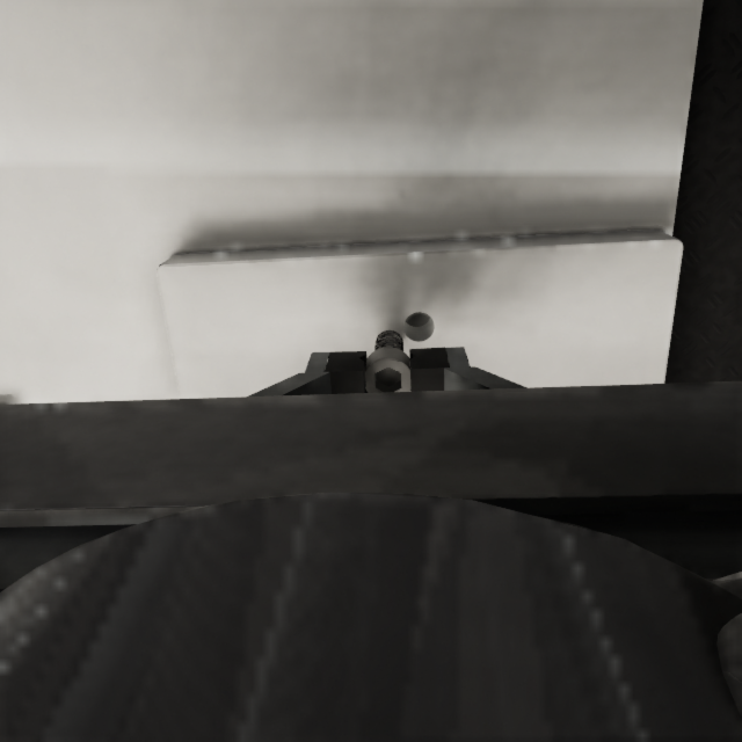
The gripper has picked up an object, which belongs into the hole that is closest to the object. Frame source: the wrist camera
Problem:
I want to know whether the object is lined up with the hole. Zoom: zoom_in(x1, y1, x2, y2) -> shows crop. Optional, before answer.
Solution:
zoom_in(310, 230, 470, 390)
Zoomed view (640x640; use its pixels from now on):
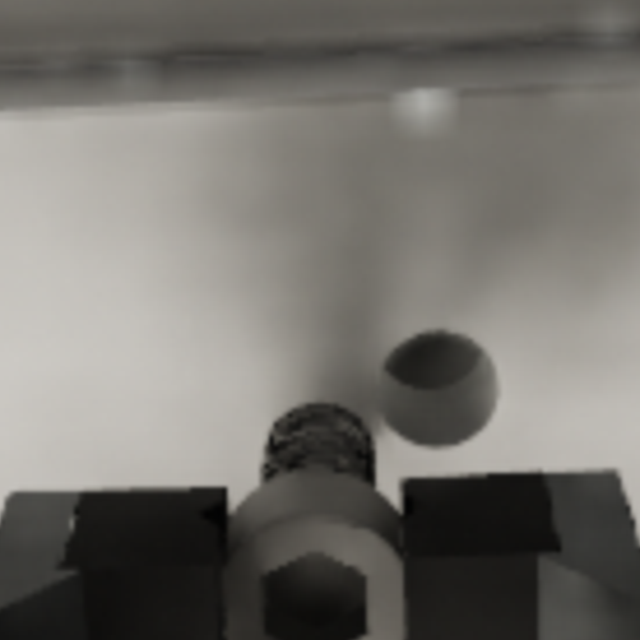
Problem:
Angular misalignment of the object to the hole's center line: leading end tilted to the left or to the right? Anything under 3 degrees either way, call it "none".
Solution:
none
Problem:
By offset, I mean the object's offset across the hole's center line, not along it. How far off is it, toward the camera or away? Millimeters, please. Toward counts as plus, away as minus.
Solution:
-3 mm
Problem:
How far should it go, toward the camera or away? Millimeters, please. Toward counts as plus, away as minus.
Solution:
+3 mm
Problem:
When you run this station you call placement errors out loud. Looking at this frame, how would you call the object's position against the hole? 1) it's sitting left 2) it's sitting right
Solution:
1
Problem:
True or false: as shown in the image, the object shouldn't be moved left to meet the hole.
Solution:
True
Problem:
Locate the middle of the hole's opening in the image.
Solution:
(438, 390)
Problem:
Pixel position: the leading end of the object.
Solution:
(318, 452)
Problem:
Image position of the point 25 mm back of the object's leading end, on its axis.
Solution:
(315, 585)
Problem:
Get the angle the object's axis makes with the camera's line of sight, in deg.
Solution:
20 degrees
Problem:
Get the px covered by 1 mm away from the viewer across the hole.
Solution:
12.7
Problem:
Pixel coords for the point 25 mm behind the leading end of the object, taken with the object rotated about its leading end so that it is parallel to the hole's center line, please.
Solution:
(321, 582)
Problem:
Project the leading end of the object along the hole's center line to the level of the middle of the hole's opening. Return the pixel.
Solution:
(318, 443)
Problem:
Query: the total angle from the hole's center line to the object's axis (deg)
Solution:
1 degree
